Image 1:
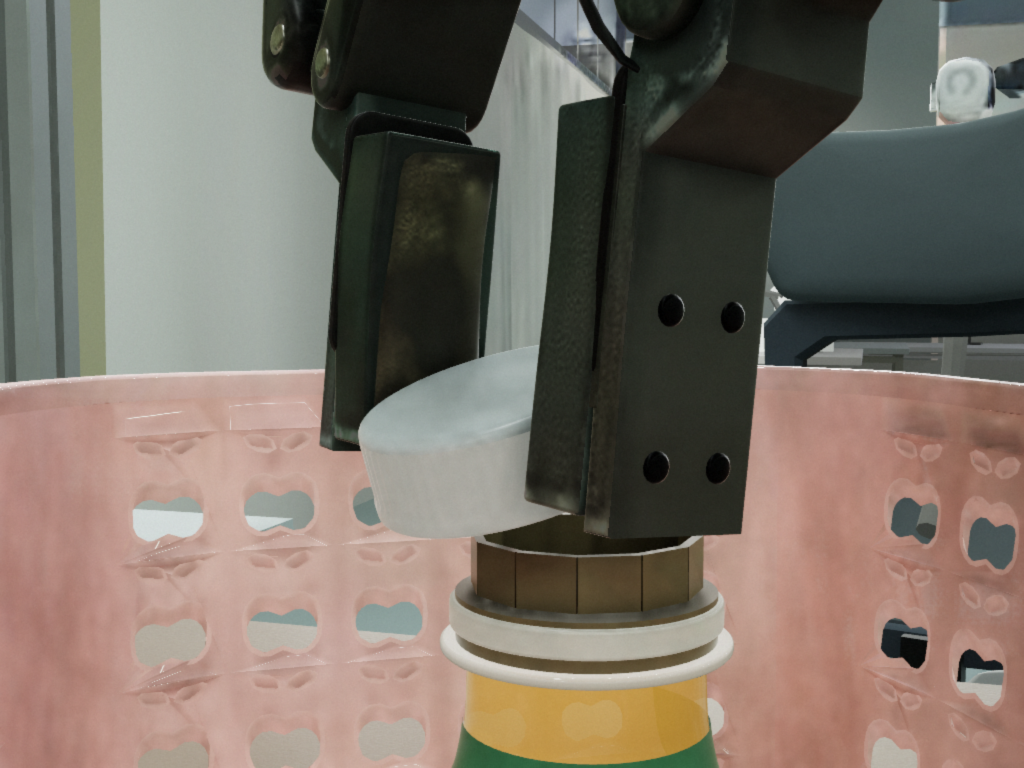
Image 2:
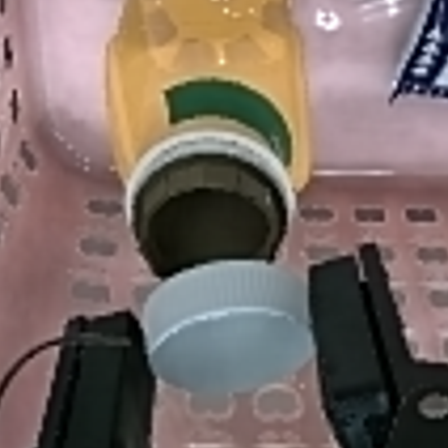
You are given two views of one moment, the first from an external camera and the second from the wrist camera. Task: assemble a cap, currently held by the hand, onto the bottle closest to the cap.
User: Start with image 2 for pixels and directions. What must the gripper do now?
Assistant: Swing the cap's rear end 6° left and 18° towards the camera, pivoting on its leading end. Shift the cap 4 mm left and 12 mm towards the camera. Then slide it straight on.

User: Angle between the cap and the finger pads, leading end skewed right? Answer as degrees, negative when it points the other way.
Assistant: 1

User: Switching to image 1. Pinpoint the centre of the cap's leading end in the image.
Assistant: [515, 474]

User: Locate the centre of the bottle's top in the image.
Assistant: [585, 532]

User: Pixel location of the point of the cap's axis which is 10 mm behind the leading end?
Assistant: [496, 407]

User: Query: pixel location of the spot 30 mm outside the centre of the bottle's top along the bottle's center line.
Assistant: [586, 323]

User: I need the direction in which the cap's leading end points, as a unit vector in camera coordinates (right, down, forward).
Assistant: [0.26, 0.93, 0.26]

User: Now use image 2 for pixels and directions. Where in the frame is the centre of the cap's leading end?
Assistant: [226, 307]

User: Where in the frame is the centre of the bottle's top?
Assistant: [209, 241]

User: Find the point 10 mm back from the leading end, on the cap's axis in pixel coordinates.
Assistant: [231, 345]

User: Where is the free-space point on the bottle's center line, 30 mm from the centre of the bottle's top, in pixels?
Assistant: [208, 330]

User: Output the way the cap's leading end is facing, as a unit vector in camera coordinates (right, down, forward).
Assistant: [-0.12, -0.78, 0.62]

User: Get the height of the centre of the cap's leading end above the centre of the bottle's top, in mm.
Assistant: 9

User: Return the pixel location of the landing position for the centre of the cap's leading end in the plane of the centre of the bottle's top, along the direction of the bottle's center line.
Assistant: [226, 281]

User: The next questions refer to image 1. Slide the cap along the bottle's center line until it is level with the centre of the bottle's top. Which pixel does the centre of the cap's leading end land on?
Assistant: [515, 542]
